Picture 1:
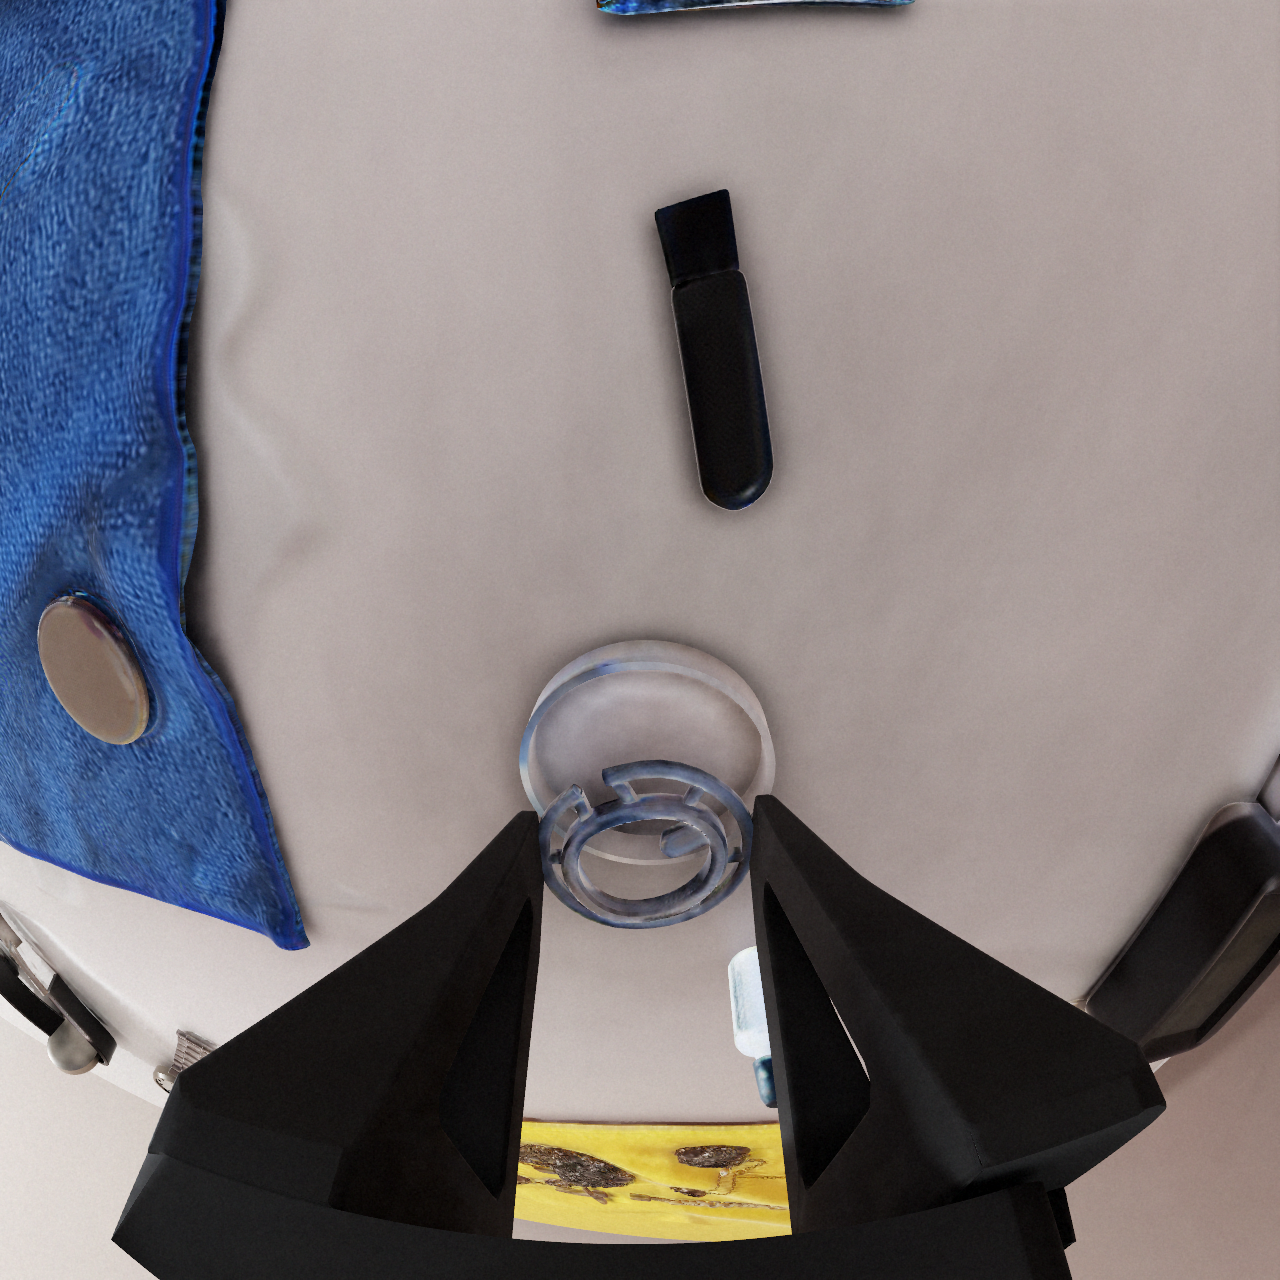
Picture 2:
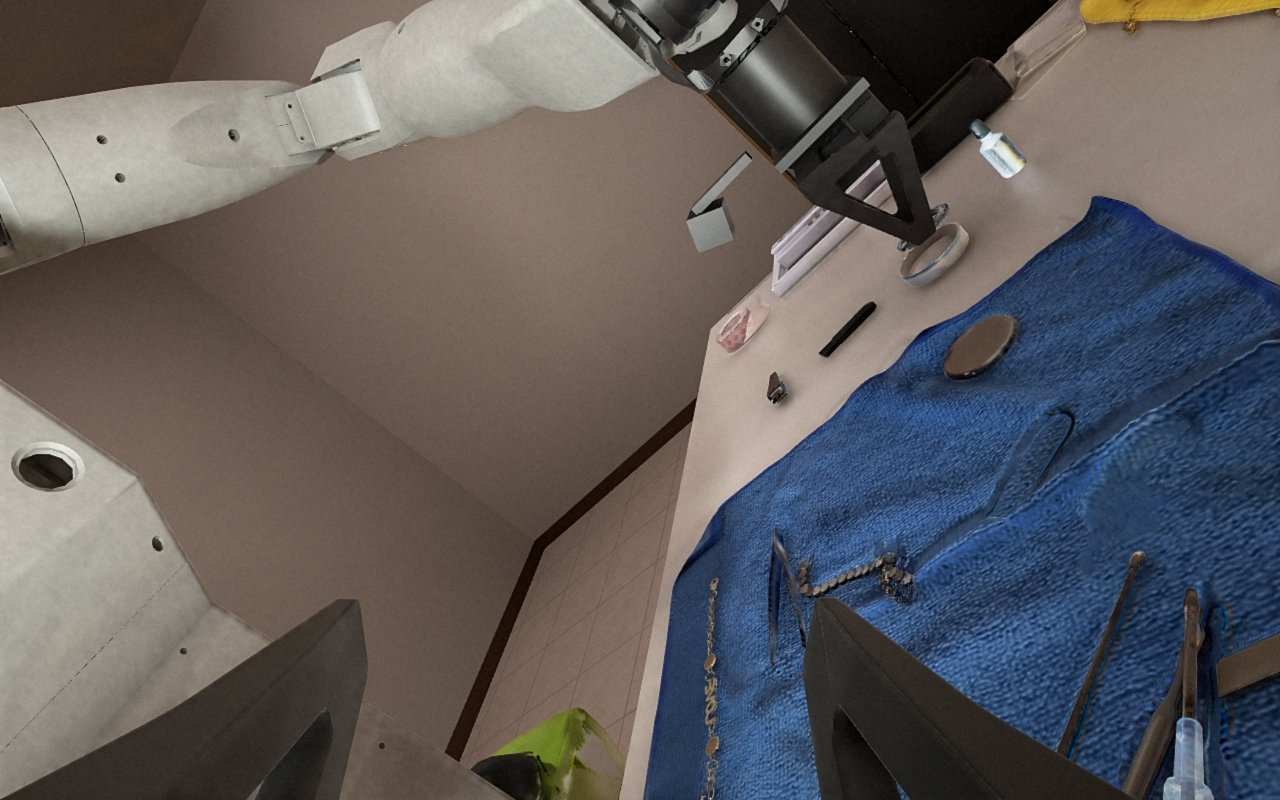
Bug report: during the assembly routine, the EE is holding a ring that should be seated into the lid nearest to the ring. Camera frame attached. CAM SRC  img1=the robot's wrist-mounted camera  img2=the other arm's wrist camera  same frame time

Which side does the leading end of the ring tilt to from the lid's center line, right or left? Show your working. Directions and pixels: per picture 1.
Leading end at (641, 848)
10 mm back along its center line: (642, 888)
If it were straight, that would be at (638, 889)
The difference has a component of 3.2 px right
At about 6.11 px/mm, that's 3.2 / 6.11 = 0.5 mm
Its tail end leans asin(0.5 / 10) = 3° that way, so its leading end points left
Answer: left

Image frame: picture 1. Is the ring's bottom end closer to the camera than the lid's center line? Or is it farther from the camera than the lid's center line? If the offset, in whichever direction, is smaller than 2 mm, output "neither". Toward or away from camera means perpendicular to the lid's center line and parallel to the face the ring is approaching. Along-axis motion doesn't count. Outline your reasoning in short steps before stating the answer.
Picture 1: leading end at (641, 848), lid at (646, 775)
Picture 2: leading end at (924, 229), lid at (928, 250)
Let g be the gap along the axis, d the offset away from picture 1's camera, and s the offset to the right in picture 1
s ≈ -0.1 mm
In picture 1 it looks 13.0 mm out along the axis: 0.61 g + 0.79 d = 13.0
In picture 2 it looks 11.3 mm out along the axis: 0.94 g - 0.02 d + 0.35 s = 11.3
Solving: g = 12.2 mm, d = 7.0 mm
Answer: farther

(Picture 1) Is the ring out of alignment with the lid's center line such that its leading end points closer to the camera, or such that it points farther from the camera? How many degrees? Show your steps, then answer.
If it were straight, the ring would be seen about 44° from end-on
It's seen about 43° from end-on
Its tail end leans 44 - 43 = 1° closer to the camera, so its leading end points farther from the camera
Answer: 1° farther

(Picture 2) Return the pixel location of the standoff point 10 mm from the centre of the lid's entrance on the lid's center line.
(917, 239)

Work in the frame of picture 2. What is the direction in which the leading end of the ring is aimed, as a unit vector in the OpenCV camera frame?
[0.75, 0.64, 0.17]

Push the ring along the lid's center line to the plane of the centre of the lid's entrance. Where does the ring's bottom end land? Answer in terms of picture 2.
(937, 242)

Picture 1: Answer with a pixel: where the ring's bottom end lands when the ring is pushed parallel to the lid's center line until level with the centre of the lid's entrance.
(644, 803)

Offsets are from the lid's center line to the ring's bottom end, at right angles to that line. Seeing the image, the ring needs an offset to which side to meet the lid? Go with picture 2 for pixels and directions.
The left
